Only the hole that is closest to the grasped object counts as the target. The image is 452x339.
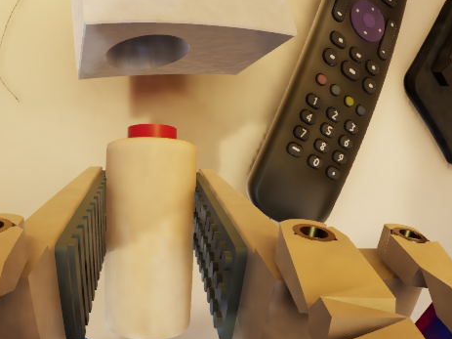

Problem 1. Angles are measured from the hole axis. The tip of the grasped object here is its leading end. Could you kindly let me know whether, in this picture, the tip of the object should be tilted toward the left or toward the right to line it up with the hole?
The tip should be tilted toward the left.
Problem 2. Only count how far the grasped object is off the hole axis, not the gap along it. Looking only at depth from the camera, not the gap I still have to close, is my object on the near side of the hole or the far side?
It's on the near side.
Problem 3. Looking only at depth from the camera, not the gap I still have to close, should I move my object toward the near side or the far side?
Toward the far side.
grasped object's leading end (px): (152, 129)
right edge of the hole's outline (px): (189, 48)
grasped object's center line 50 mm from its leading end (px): (147, 302)
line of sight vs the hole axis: 66°
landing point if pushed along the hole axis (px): (140, 47)
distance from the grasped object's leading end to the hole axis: 5.6 mm
